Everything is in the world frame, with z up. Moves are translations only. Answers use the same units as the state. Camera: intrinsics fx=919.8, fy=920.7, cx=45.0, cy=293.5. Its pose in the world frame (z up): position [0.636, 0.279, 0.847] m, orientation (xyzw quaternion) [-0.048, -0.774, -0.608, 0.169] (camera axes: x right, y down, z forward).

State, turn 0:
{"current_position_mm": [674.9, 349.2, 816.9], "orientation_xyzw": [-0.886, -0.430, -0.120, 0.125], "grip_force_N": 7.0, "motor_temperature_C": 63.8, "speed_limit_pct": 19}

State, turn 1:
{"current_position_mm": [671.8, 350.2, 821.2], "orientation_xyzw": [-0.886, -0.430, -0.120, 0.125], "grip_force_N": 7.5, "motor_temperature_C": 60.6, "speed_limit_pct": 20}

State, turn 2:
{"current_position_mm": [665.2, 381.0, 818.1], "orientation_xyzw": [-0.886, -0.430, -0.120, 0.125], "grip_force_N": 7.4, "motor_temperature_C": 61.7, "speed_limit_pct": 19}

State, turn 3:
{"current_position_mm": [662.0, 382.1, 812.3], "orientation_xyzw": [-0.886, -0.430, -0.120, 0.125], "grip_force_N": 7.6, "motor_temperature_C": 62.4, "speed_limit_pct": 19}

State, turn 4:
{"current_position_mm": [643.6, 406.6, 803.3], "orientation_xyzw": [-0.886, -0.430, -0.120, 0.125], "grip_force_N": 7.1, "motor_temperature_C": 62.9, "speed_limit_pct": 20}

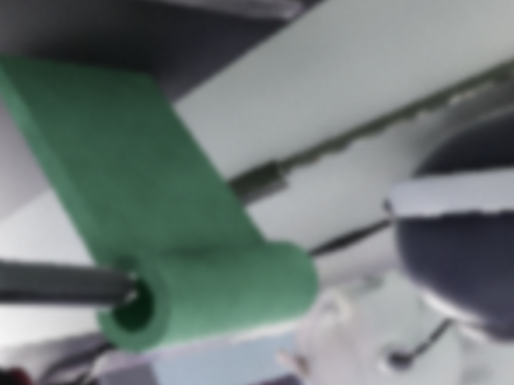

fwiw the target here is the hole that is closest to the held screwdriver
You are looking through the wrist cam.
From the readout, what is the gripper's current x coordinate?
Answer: 643.6 mm

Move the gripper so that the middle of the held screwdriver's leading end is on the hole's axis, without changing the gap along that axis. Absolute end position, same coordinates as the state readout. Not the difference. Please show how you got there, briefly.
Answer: Now at [643.6, 406.6, 803.3]
Move by [0.8, 1.1, 2.9]
x: 643.6 + 0.8 = 644.4
y: 406.6 + 1.1 = 407.7
z: 803.3 + 2.9 = 806.2
=> [644.4, 407.7, 806.2]
